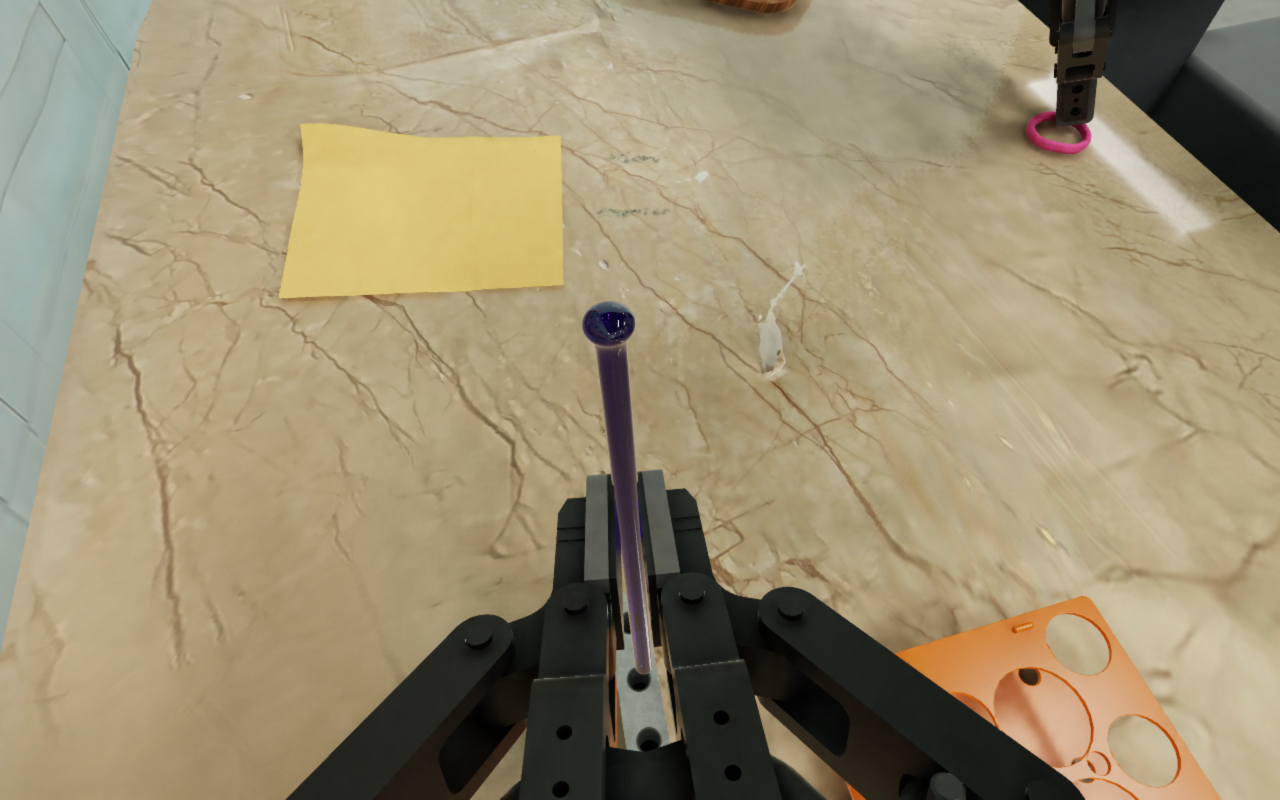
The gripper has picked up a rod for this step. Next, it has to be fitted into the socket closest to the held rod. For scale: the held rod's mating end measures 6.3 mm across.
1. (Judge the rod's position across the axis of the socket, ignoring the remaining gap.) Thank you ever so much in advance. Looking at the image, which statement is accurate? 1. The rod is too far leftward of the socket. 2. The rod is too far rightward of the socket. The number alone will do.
2
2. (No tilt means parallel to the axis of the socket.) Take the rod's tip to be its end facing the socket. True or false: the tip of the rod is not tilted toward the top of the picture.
True
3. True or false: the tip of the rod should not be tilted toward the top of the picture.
False
